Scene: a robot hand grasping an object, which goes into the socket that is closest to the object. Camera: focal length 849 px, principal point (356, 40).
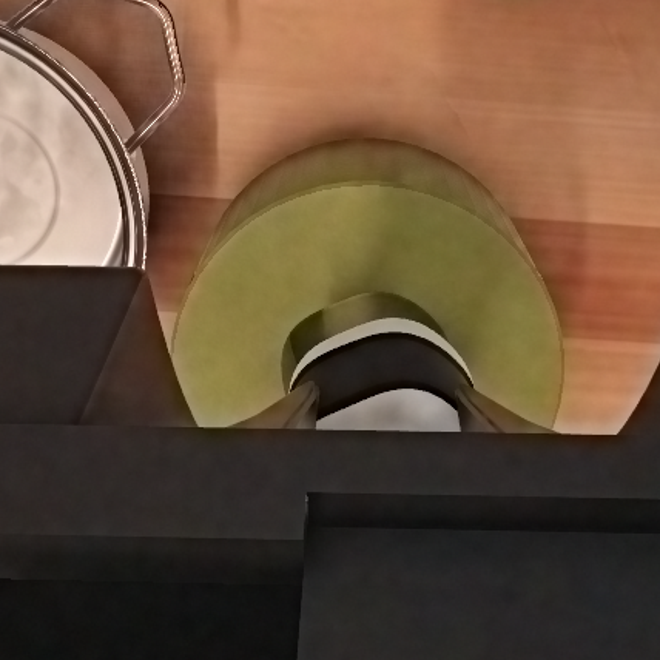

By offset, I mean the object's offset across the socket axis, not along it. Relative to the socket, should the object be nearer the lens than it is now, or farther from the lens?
Farther
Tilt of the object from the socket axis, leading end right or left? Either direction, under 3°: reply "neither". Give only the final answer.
neither
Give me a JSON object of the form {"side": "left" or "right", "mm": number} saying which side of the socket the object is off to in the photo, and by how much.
{"side": "right", "mm": 3}
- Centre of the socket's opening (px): (367, 373)
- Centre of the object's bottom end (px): (381, 398)
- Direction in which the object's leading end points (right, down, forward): [0.00, -0.13, 0.99]
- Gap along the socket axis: 14 mm
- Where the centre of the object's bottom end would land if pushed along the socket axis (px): (379, 360)
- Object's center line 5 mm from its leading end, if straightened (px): (381, 413)
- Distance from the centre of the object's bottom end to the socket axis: 4 mm
